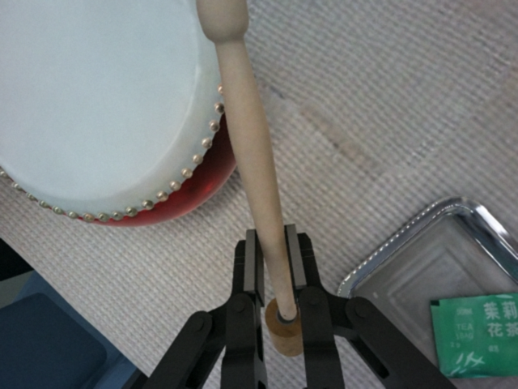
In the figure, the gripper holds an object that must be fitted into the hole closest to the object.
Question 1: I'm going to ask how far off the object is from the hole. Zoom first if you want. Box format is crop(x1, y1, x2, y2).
crop(240, 250, 340, 350)
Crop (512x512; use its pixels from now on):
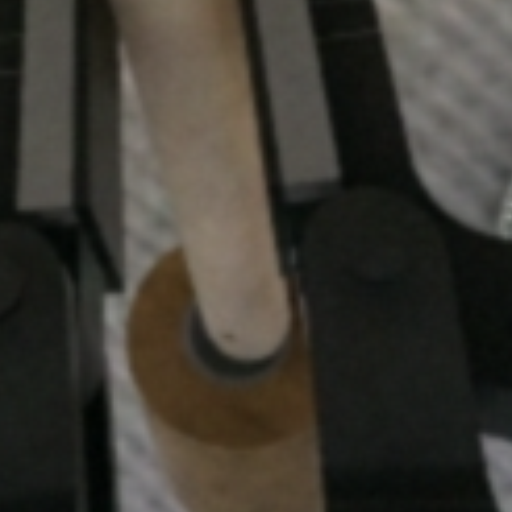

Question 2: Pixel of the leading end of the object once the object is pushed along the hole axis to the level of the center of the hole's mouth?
(249, 327)

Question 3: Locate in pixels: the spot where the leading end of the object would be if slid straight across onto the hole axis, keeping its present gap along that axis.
(234, 321)

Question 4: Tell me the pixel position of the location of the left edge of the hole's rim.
(190, 338)

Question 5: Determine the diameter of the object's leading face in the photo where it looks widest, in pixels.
86 px

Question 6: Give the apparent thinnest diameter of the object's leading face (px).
81 px

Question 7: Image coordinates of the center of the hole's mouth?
(235, 330)

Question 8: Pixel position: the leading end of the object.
(247, 318)

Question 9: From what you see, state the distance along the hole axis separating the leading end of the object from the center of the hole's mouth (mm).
3 mm

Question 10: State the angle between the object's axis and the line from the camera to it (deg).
19°

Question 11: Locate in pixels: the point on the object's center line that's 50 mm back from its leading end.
(221, 203)

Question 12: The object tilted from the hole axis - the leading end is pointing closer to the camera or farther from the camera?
farther

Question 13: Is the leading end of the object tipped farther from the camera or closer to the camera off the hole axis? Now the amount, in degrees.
farther, 9°

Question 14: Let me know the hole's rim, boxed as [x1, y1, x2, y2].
[190, 285, 282, 377]

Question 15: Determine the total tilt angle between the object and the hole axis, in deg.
9°
